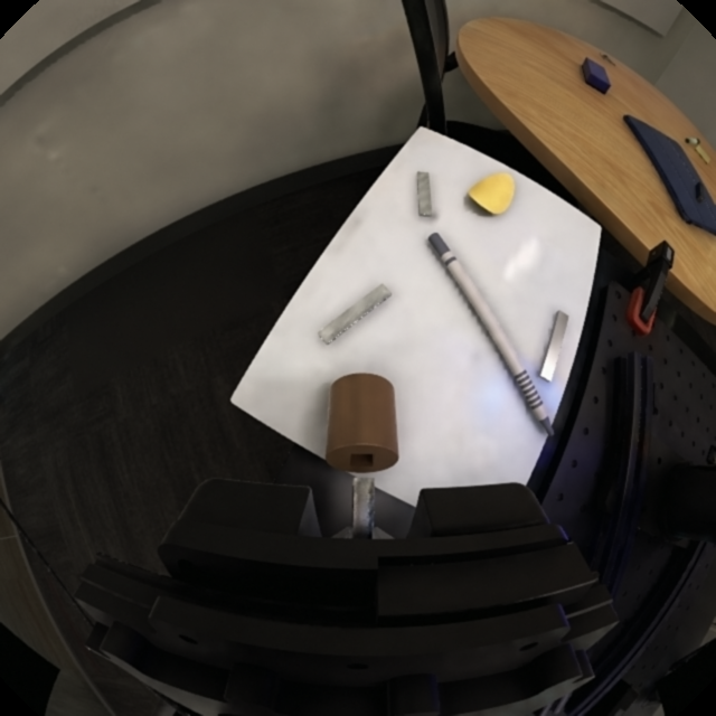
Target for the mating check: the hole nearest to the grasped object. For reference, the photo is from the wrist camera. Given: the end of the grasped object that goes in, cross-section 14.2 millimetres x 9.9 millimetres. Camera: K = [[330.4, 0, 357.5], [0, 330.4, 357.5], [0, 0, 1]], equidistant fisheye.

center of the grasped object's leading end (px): (363, 478)
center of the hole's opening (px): (362, 460)
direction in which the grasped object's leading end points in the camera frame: [0.02, -0.91, 0.41]
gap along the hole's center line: 9.1 mm
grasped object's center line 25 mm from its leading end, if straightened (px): (363, 526)
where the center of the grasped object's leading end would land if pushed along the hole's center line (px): (363, 461)
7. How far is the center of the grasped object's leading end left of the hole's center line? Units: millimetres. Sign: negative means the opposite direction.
-0.6
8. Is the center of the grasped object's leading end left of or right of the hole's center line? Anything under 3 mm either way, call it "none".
none
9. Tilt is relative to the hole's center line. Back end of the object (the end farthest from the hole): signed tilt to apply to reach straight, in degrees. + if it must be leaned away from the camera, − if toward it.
-16°
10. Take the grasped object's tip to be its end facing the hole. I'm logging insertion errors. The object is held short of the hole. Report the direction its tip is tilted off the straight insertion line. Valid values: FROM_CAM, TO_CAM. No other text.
TO_CAM
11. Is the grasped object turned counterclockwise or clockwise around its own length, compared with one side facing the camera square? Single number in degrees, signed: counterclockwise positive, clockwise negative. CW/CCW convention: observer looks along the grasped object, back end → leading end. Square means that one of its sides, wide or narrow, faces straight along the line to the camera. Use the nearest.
-3
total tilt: 16°
